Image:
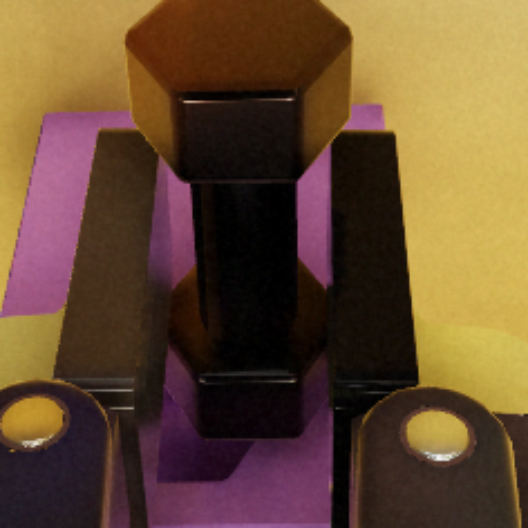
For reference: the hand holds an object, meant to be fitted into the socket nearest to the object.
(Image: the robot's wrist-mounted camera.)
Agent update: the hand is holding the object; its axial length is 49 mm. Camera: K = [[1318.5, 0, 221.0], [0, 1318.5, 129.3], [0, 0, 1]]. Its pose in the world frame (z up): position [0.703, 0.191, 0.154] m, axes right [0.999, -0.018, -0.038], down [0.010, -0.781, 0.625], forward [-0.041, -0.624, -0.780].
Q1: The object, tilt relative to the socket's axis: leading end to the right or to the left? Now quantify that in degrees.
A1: left, 1°
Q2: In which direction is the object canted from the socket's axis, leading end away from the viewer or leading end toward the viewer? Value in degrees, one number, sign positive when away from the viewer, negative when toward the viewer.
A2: 0
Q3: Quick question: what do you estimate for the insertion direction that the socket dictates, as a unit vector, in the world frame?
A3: [0.04, -1.00, 0.00]
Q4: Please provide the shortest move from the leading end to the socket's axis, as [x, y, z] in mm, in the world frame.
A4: [-9.5, -0.4, 0.6]
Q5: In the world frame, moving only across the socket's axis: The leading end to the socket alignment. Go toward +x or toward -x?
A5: -x
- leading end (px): (251, 381)
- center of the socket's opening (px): (169, 394)
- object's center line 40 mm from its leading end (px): (240, 107)
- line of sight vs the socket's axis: 40°
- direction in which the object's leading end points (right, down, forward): [0.04, 0.78, 0.62]
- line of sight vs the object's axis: 41°
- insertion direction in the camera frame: [0.06, 0.78, 0.62]
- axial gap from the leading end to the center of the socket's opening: 1.5 mm
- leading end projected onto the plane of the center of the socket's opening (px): (251, 389)
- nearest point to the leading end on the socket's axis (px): (168, 385)
